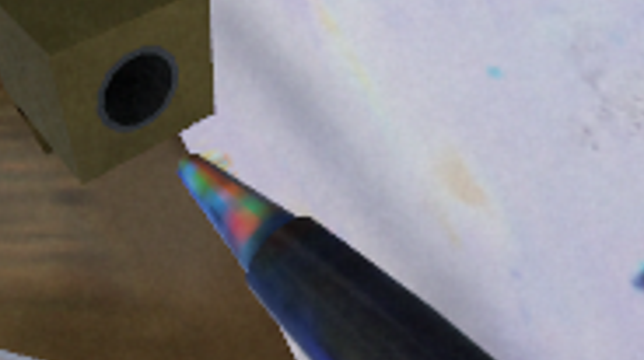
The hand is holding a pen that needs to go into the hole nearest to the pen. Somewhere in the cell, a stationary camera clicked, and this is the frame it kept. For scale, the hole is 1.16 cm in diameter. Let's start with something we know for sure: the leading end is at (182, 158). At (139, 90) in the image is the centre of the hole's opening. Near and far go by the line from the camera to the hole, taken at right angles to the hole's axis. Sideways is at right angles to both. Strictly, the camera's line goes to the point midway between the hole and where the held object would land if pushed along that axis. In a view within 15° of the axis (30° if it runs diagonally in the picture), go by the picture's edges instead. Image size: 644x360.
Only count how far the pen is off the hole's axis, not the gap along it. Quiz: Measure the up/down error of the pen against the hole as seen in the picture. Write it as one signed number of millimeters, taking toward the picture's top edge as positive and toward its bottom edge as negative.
-2.8 mm
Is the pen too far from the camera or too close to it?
Too far from the camera, by 3.1 mm.
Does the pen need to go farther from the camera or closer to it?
Closer to the camera, by 3.1 mm.
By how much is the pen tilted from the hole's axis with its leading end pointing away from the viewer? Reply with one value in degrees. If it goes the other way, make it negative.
-1
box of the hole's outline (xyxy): [103, 53, 172, 125]
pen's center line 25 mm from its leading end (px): (328, 297)
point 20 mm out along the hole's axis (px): (231, 171)
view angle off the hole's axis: 46°
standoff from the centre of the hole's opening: 11.2 mm
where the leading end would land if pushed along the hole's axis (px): (136, 115)
